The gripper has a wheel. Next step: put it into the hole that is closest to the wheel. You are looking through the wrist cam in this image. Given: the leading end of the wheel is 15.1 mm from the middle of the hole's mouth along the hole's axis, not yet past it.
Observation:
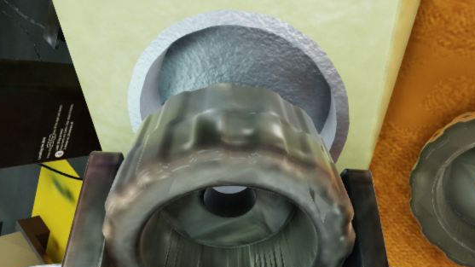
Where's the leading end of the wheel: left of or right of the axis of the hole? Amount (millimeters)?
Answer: right, 2 mm
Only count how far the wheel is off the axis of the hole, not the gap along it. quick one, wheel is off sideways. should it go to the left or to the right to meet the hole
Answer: to the left
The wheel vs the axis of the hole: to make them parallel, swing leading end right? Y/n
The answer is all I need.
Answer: yes
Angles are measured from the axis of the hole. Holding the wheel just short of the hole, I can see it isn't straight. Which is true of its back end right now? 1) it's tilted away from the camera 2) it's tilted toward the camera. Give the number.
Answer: 2
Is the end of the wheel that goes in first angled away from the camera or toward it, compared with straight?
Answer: away
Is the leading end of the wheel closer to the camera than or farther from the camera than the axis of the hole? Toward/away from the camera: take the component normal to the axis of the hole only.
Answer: farther
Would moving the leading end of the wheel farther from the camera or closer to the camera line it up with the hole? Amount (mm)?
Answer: closer, 8 mm
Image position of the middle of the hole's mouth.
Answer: (236, 126)
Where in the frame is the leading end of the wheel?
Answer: (229, 174)
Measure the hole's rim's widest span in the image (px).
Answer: 198 px
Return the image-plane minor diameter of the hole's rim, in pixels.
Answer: 171 px
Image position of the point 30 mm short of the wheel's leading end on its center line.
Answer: (230, 253)
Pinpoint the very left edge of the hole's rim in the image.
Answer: (139, 100)
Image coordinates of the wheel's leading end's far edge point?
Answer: (212, 241)
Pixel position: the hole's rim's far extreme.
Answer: (218, 196)
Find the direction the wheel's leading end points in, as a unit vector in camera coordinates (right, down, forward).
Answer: [-0.06, -0.56, 0.83]
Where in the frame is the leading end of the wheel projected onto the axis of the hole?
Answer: (229, 152)
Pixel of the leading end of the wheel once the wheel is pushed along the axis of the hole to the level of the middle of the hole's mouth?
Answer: (236, 147)
